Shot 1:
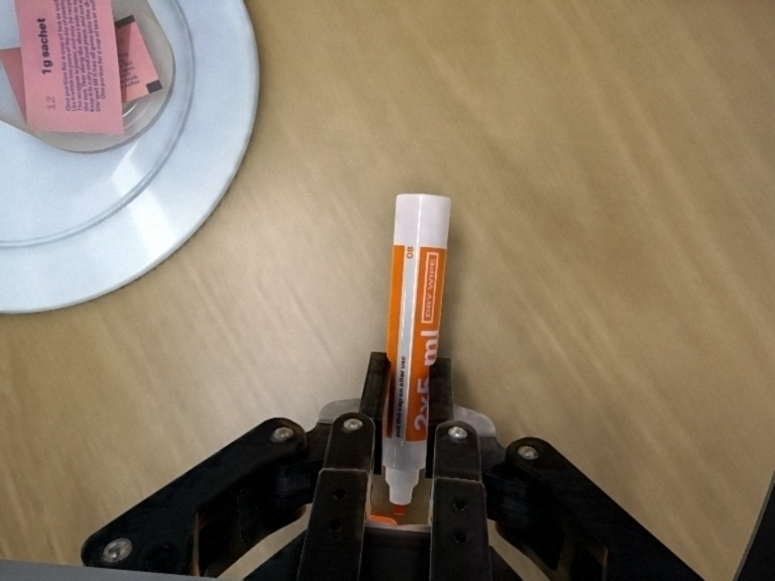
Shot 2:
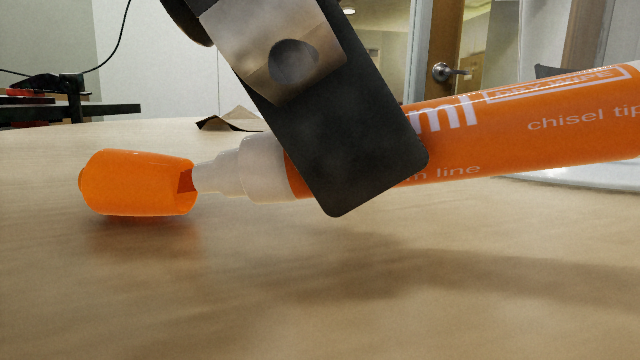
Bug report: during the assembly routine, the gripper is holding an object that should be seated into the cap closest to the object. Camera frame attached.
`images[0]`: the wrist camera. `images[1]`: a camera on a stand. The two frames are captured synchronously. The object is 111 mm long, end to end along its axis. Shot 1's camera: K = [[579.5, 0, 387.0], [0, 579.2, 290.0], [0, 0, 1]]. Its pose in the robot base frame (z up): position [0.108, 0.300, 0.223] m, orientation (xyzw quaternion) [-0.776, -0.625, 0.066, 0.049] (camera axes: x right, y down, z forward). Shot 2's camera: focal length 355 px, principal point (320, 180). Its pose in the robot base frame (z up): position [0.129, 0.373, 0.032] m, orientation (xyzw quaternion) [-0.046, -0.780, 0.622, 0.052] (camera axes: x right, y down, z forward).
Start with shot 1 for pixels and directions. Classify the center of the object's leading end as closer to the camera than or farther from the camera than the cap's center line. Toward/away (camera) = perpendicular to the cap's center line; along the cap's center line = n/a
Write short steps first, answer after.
Shot 1: leading end at (398, 516), cap at (375, 520)
Shot 2: leading end at (178, 186), cap at (186, 186)
Let g be the gap along the axis, d the offset away from shot 1's camera, and s the offset to the right in shot 1
s ≈ 8.0 mm
In shot 1 it looks 2.1 mm out along the axis: 0.98 g + 0.22 d = 2.1
In shot 2 it looks 0.0 mm across the axis (down is positive): 0.96 d + 0.29 s = 0.0
Solving: g = 2.7 mm, d = -2.4 mm
Answer: closer

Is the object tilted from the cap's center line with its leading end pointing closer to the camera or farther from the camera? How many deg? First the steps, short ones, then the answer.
If it were straight, the object would be seen about 78° from end-on
It's seen about 66° from end-on
Its back end leans 78 - 66 = 12° closer to the camera, so its leading end points farther from the camera
Answer: 12° farther

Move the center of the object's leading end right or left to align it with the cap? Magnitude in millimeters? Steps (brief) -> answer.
Leading end at (398, 516), cap at (375, 520)
Gap along the axis ≈ 2.7 mm
Pushed straight in, it lands at (398, 524)
Its miss has a component of 22.9 px right
Scale that way ≈ 2.86 px/mm
Offset = 22.9 / 2.86 = 8.0 mm
Answer: 8.0 mm left
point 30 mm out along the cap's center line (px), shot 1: (382, 433)
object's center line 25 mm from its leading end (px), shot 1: (404, 445)
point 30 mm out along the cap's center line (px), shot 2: (296, 193)
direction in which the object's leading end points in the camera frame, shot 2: [-0.97, 0.14, 0.19]
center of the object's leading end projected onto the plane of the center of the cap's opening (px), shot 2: (168, 185)
